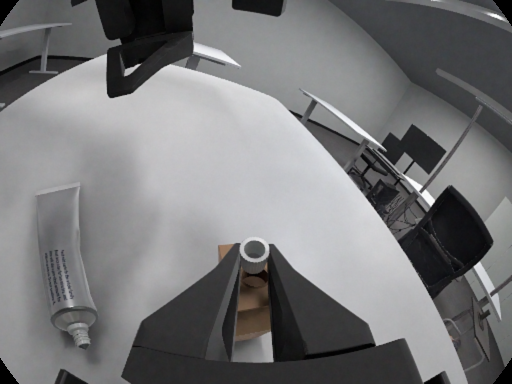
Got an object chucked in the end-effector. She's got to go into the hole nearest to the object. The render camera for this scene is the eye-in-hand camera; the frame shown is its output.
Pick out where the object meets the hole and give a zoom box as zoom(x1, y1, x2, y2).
zoom(200, 220, 300, 320)
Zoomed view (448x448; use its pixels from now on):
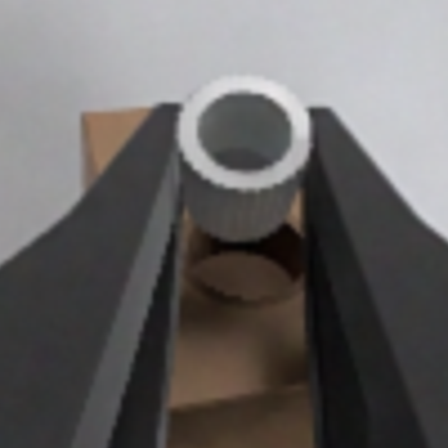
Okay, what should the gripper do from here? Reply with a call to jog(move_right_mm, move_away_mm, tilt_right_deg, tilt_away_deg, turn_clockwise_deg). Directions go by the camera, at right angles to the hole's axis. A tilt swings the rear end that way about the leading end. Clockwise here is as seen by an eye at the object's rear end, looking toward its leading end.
jog(2.2, -0.3, 0, 17, 0)
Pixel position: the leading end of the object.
(237, 195)
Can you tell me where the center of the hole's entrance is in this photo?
(246, 251)
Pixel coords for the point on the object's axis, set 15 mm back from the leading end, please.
(244, 135)
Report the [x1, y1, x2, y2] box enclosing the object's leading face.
[181, 147, 292, 245]
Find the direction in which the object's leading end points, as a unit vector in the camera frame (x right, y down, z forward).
[-0.07, 0.73, 0.68]
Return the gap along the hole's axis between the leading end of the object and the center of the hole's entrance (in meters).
0.0104 m
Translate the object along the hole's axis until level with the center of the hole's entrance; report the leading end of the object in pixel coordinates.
(230, 247)
